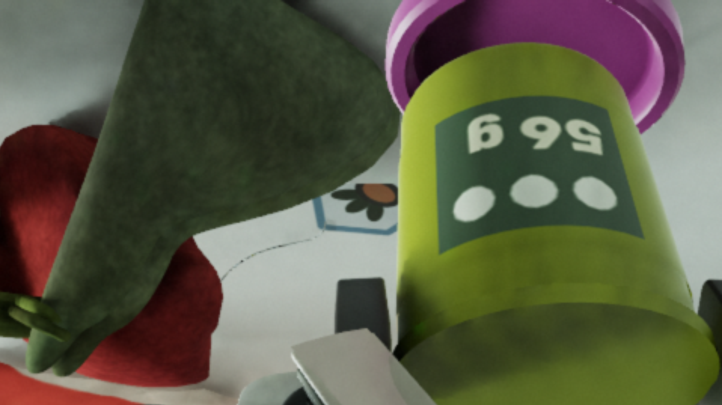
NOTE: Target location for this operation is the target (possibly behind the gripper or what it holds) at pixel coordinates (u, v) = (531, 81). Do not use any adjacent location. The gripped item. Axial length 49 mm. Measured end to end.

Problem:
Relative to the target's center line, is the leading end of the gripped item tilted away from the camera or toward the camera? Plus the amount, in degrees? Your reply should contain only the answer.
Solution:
away, 1 degree
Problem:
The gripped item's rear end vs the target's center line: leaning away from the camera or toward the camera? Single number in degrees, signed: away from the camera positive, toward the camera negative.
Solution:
-1
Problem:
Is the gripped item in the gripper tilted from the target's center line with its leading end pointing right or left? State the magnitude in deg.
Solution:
left, 6 degrees
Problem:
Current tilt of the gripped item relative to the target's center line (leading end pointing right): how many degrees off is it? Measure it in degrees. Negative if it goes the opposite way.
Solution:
-6
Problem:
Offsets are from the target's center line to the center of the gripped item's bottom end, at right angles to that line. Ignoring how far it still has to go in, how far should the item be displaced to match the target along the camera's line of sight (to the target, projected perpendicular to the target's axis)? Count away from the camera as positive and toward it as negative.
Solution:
+1 mm
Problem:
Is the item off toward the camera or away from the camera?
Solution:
toward the camera
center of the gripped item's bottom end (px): (512, 119)
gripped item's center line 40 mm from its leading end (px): (532, 329)
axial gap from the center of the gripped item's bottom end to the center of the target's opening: 9 mm
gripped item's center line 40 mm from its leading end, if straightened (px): (502, 331)
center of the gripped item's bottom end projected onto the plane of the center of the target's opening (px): (514, 76)
